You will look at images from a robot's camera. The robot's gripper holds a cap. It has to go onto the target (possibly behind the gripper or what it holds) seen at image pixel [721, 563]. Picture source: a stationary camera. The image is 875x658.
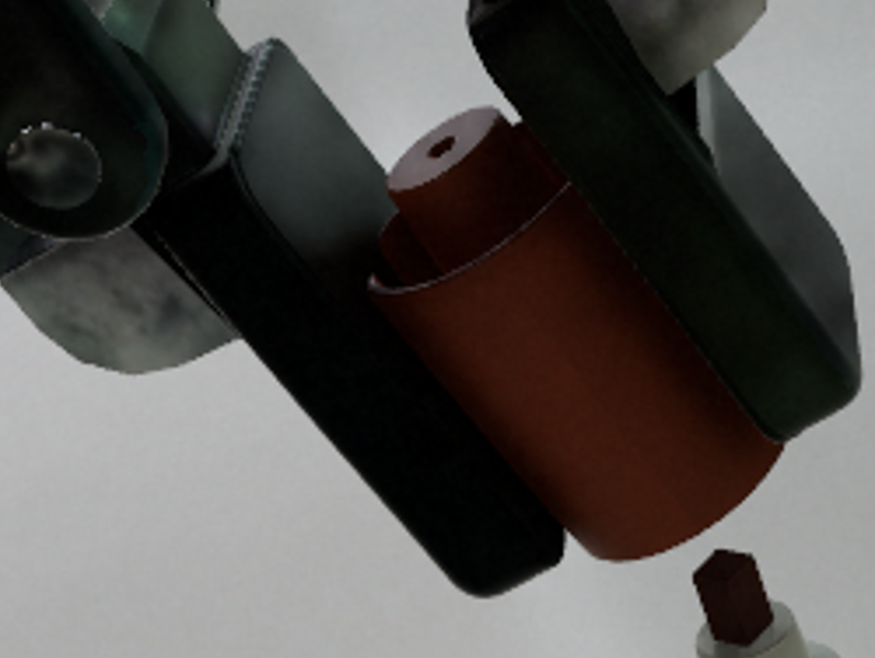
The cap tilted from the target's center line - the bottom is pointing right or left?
right
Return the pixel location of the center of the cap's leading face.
(687, 471)
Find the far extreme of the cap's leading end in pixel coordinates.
(669, 415)
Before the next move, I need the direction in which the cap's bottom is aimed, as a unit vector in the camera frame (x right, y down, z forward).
[0.51, 0.74, 0.44]
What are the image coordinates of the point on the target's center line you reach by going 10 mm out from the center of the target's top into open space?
(683, 451)
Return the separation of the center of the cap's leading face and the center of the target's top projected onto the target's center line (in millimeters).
8.5
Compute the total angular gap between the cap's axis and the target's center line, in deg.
16.5
